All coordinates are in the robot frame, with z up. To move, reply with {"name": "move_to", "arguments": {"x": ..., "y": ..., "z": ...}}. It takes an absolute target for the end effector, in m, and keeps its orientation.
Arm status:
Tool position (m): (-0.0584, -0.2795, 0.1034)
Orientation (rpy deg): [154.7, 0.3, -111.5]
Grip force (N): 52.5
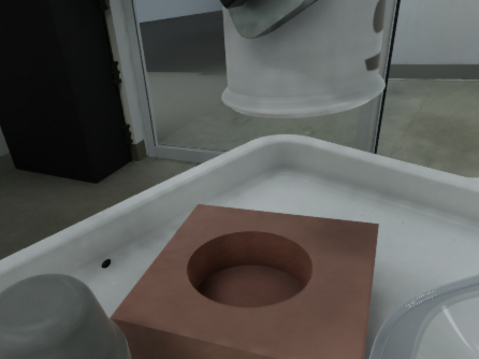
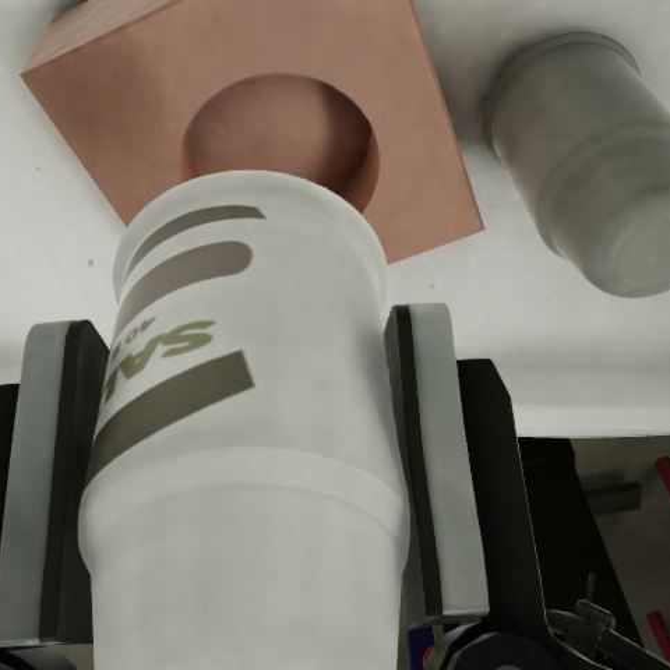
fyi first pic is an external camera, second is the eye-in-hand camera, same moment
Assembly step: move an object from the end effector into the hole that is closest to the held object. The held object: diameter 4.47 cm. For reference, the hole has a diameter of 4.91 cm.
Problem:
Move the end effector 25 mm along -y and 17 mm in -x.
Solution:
{"name": "move_to", "arguments": {"x": -0.0754, "y": -0.3045, "z": 0.1034}}
